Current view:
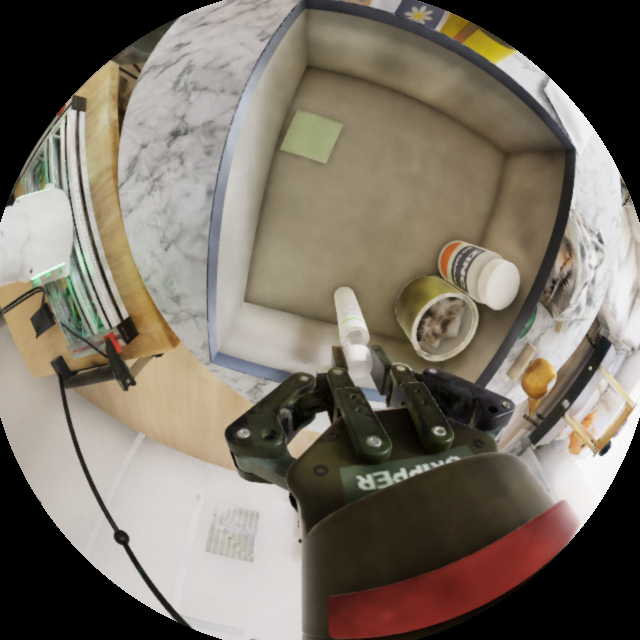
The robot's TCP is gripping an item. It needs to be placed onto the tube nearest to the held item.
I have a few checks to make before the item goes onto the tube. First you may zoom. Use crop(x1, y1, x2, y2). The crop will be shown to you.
crop(300, 290, 400, 390)
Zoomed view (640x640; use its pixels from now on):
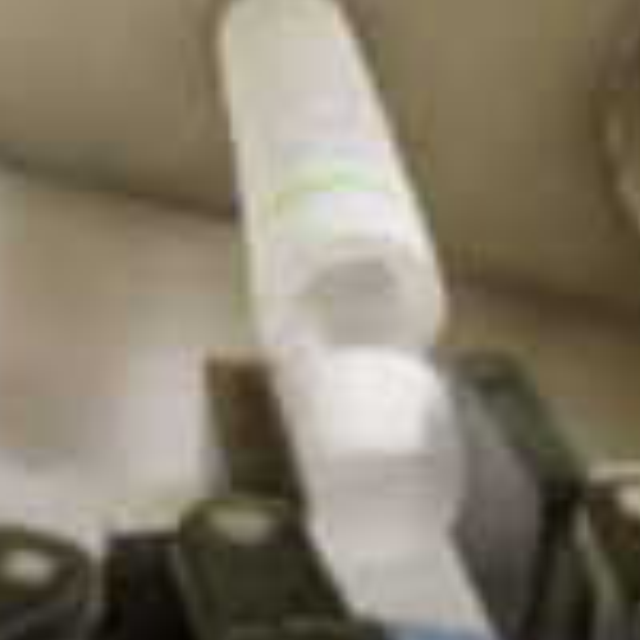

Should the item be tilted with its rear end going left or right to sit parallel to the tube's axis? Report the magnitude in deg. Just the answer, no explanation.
Right, 3 degrees

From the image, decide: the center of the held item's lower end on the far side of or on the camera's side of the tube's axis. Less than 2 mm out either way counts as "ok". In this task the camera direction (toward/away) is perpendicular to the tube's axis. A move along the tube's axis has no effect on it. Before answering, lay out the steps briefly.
Leading end at [350, 416], tube at [352, 312]
Gap along the axis ≈ 15.0 mm
Pushed straight on, it lands at [334, 347]
Its miss has a component of 29.7 px away from the camera
Scale that way ≈ 6.61 px/mm
Offset = 29.7 / 6.61 = 4.5 mm
Final answer: Far side

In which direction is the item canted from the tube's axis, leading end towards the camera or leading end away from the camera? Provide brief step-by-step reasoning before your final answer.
If it were straight, the item would be seen about 37° from end-on
It's seen about 50° from end-on
Its rear end leans 50 - 37 = 13° away from the camera, so its leading end points towards the camera
Final answer: Towards
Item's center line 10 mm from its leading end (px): [360, 482]
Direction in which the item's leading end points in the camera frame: [-0.01, -0.65, 0.76]
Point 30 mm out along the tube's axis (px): [388, 458]
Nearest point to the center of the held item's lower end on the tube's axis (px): [369, 380]
